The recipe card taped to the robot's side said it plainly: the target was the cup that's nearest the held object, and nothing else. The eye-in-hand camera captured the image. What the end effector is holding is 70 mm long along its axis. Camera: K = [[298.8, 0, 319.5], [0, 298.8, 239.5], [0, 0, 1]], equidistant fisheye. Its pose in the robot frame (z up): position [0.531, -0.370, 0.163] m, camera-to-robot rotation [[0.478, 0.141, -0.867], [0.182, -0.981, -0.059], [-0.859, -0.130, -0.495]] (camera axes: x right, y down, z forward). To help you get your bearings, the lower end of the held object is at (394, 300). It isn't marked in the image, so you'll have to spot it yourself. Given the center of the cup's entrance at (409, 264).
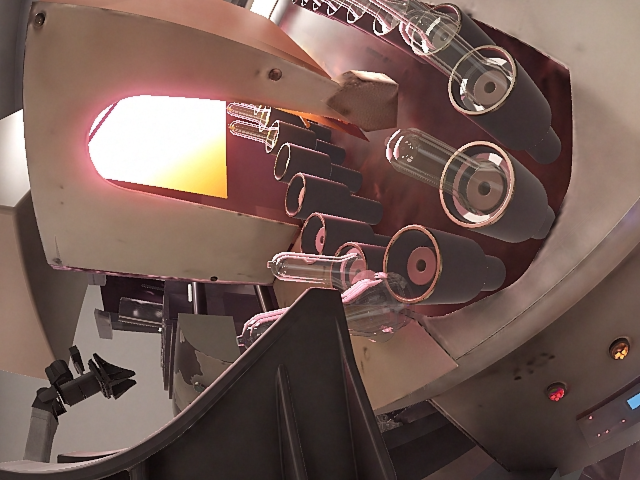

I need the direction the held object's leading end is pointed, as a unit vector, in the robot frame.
[-0.03, 0.23, -0.97]

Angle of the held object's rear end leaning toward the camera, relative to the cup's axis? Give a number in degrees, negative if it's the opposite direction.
-1
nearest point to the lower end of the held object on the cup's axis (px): (390, 262)
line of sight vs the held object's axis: 49°

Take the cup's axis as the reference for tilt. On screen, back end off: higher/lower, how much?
Lower, 14°
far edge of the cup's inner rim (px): (385, 264)

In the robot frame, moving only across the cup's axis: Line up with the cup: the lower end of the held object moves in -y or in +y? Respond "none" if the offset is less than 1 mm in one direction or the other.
+y
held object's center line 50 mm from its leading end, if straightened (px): (291, 297)

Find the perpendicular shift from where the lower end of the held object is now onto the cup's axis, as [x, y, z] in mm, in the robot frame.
[-7.7, 15.6, 0.0]

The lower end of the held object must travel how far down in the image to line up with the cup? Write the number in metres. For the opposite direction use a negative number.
-0.017
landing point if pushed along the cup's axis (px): (413, 300)

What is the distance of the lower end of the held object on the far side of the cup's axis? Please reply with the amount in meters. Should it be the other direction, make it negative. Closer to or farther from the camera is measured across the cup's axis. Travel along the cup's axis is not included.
-0.004

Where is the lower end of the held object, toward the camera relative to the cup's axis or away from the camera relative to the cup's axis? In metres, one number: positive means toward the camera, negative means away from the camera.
+0.004
